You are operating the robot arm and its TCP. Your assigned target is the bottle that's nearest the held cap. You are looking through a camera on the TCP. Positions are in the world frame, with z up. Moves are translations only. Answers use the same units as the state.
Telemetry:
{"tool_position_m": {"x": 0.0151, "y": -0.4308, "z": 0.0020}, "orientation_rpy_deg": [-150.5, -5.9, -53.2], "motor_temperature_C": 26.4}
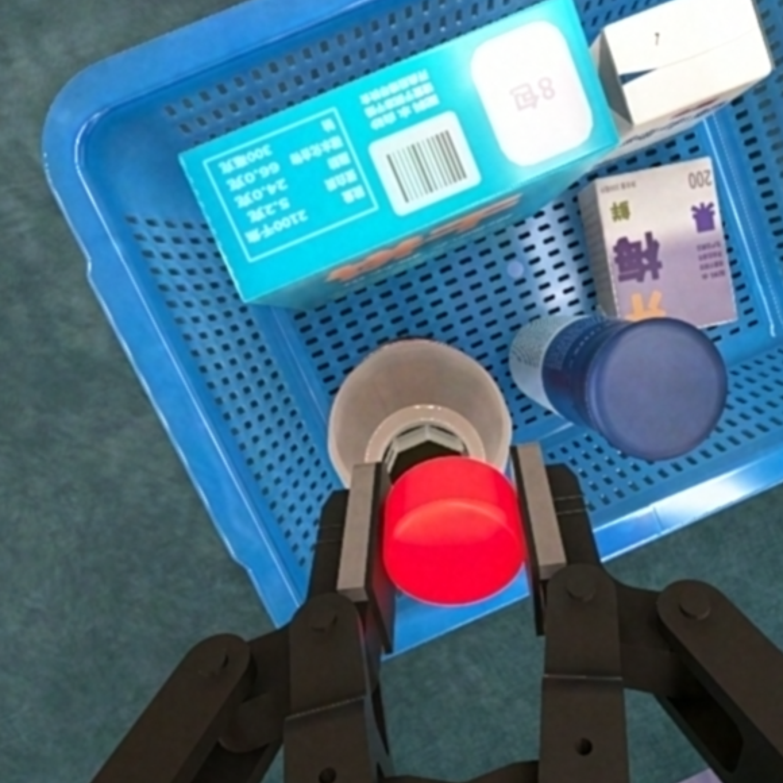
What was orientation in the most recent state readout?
[-150.5, -5.9, -53.2]
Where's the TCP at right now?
{"x": 0.0151, "y": -0.4308, "z": 0.0020}
